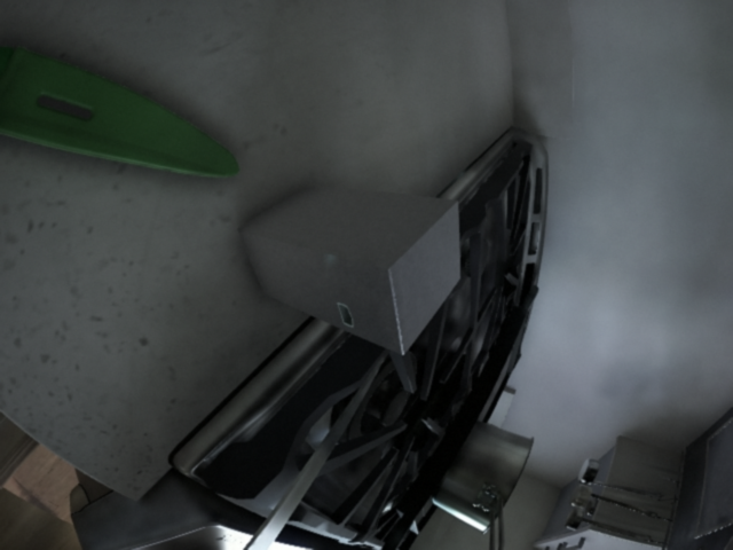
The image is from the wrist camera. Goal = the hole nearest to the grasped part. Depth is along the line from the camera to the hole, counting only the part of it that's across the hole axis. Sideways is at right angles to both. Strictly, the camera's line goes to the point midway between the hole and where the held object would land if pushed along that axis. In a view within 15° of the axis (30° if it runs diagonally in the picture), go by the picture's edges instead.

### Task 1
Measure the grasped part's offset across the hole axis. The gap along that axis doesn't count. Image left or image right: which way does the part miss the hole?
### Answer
Image right

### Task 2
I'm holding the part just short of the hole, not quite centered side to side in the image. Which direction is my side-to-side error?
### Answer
Rightward.

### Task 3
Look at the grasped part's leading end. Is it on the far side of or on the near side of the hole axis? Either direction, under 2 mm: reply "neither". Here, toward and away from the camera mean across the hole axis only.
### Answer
near side

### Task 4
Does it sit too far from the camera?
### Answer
No.

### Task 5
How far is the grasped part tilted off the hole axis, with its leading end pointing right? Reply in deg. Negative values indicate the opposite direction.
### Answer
-8

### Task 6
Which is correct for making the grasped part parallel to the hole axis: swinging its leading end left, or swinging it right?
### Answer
right
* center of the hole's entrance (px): (346, 315)
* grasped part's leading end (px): (383, 357)
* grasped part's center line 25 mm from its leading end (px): (336, 433)
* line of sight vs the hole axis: 61°
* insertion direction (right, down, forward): [0.59, -0.55, 0.59]
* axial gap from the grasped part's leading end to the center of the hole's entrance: 12.4 mm
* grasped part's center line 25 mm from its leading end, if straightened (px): (324, 425)
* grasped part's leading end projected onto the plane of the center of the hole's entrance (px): (407, 328)
